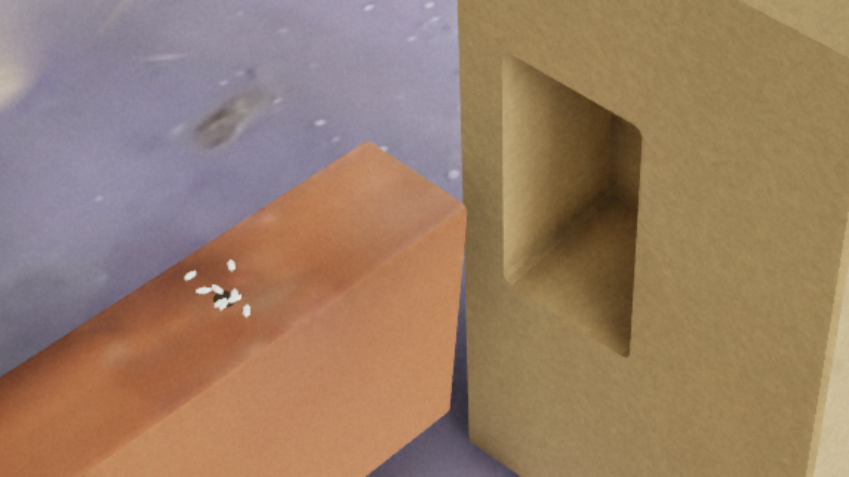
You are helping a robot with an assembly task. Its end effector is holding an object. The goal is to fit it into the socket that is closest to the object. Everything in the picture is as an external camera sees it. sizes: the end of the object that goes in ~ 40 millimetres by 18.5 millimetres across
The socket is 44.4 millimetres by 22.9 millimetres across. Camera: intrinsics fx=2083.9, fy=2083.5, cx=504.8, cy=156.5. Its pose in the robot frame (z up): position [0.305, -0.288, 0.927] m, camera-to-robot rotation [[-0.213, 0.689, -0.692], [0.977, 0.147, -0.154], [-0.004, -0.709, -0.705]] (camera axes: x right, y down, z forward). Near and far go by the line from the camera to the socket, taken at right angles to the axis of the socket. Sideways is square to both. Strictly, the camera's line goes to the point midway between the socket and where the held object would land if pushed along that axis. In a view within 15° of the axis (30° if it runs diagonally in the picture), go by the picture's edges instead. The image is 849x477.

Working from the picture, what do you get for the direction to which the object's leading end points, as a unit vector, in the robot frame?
[-0.87, 0.48, -0.10]
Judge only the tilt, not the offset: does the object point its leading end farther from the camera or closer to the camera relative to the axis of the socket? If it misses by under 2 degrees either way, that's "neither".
Farther
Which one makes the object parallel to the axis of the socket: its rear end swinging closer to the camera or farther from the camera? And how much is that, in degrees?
Farther, 4.6 degrees
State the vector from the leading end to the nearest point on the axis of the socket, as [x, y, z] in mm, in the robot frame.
[7.2, 13.3, 11.7]
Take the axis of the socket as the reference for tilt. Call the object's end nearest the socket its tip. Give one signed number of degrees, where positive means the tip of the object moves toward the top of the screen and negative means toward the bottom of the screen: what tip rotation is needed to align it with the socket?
3.6
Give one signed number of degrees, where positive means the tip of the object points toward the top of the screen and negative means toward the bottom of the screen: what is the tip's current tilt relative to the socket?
-3.6
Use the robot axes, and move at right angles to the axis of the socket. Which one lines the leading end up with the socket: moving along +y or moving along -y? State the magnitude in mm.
+y, 13.3 mm
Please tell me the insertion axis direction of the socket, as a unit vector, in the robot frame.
[-0.88, 0.48, 0.00]
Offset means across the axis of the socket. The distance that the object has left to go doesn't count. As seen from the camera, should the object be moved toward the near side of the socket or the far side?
near
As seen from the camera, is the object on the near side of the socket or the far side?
far
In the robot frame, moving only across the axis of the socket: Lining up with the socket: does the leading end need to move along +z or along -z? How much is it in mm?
+z, 11.7 mm
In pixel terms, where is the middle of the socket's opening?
(567, 210)
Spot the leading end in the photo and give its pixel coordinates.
(407, 280)
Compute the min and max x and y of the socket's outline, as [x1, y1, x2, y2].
[501, 48, 642, 361]
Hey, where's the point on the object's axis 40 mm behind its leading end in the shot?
(187, 438)
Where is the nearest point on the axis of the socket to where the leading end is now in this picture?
(490, 277)
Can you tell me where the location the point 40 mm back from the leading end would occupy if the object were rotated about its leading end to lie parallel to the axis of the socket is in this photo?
(192, 460)
